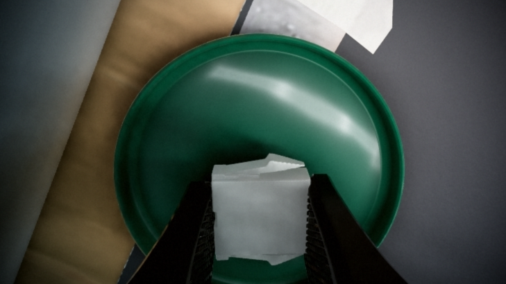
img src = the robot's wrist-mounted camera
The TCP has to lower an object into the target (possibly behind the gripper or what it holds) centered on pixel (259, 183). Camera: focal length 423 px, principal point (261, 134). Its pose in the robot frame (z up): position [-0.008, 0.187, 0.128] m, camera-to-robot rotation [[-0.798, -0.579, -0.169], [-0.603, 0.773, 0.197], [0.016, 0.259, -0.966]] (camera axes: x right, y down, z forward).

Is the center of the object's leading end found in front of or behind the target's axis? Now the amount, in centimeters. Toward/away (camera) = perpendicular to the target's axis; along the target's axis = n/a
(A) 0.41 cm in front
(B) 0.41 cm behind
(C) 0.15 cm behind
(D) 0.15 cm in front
B
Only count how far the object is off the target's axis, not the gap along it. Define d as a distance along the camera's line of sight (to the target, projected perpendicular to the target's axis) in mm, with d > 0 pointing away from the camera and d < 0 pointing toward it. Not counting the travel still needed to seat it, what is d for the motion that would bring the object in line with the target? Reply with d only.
-4.1
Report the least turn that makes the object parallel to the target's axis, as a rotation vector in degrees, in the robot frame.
[0, 0, 0]
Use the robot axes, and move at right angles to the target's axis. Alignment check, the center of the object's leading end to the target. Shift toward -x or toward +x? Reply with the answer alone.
+x
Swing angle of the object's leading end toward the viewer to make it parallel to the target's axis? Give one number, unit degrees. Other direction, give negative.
0
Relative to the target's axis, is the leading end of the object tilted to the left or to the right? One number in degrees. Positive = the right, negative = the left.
0
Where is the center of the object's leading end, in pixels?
(261, 203)
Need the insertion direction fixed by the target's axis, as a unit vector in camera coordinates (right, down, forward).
[-0.02, -0.26, 0.97]
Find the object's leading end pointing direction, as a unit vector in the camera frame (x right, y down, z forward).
[-0.02, -0.27, 0.96]
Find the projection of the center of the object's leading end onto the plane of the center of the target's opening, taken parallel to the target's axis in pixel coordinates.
(261, 195)
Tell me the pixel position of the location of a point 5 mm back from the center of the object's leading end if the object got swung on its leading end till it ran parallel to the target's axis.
(261, 211)
